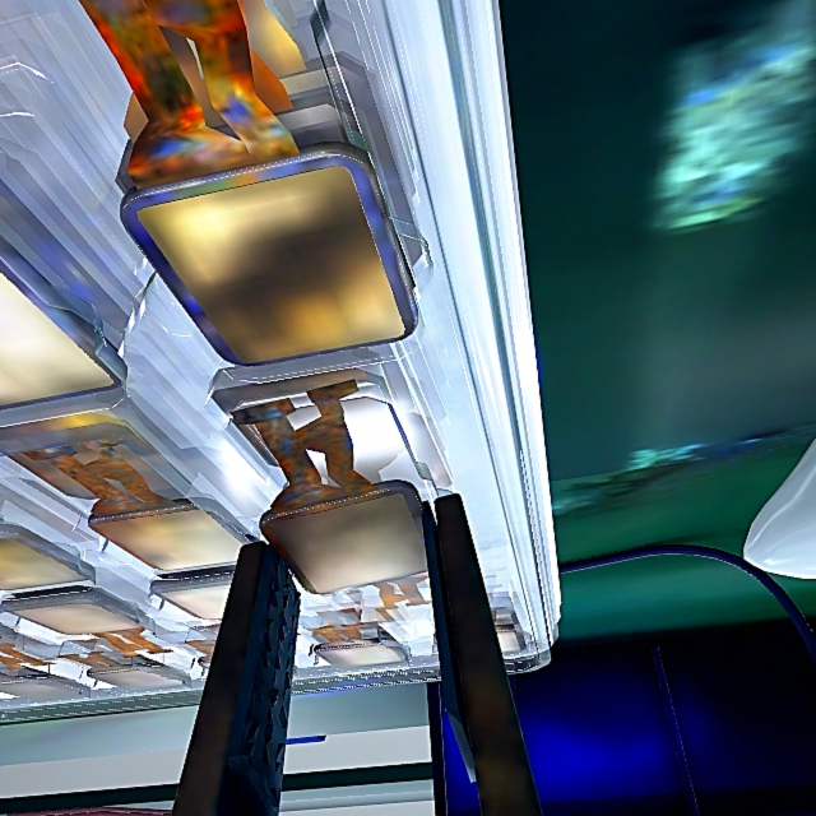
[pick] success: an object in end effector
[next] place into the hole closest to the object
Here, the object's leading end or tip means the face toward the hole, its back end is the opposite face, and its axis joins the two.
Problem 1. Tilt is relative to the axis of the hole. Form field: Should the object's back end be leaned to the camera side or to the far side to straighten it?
The back end should be leaned 9° to the far side.

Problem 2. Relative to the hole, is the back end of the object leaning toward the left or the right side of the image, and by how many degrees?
Toward the right side, 4 degrees

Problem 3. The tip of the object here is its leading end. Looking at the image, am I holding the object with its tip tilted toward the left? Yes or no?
Yes

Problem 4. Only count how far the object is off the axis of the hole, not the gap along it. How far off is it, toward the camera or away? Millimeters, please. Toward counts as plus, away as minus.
-4.9 mm

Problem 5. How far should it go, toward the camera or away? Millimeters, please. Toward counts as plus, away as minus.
+4.9 mm
